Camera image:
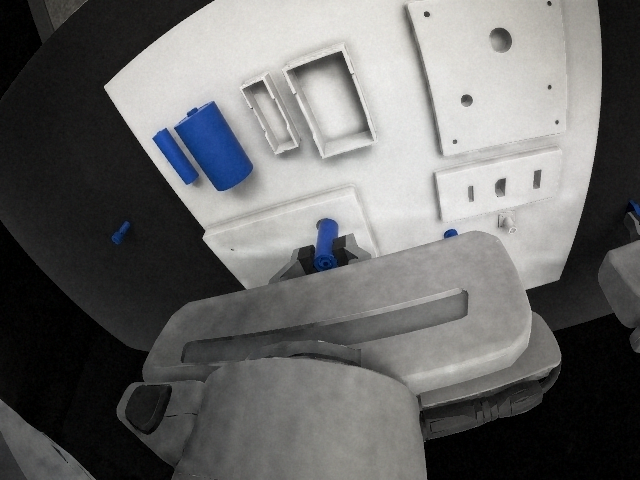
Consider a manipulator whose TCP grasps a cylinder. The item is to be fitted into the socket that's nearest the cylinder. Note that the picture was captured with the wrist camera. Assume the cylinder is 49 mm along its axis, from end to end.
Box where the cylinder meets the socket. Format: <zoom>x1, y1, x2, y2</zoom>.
<zoom>280, 200, 380, 300</zoom>
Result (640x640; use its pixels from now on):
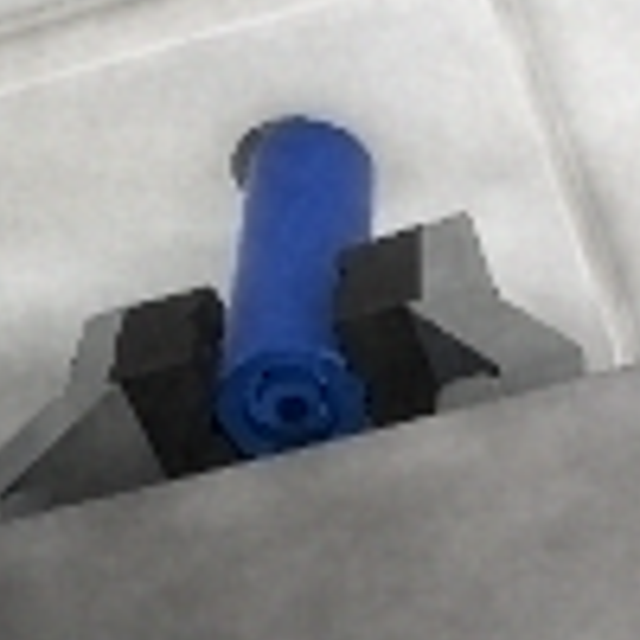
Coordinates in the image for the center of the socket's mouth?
x=296, y=168
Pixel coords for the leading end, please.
x=311, y=175
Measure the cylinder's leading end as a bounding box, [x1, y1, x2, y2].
[248, 118, 374, 229]
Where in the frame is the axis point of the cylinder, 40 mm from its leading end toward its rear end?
x=296, y=357
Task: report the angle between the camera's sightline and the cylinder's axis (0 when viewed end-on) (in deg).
29.5 degrees
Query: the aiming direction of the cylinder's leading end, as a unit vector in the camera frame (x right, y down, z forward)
[0.07, -0.53, 0.85]
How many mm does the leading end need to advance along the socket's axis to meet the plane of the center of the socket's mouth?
4.9 mm
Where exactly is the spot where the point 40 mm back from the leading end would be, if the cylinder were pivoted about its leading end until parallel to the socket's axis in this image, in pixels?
x=294, y=415
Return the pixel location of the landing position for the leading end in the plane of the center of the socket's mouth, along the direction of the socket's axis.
x=313, y=149
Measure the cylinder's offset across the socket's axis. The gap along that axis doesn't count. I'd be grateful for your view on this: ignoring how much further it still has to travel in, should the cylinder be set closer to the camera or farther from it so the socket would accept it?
farther
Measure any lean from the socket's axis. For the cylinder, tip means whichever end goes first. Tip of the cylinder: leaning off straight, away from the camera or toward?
Away
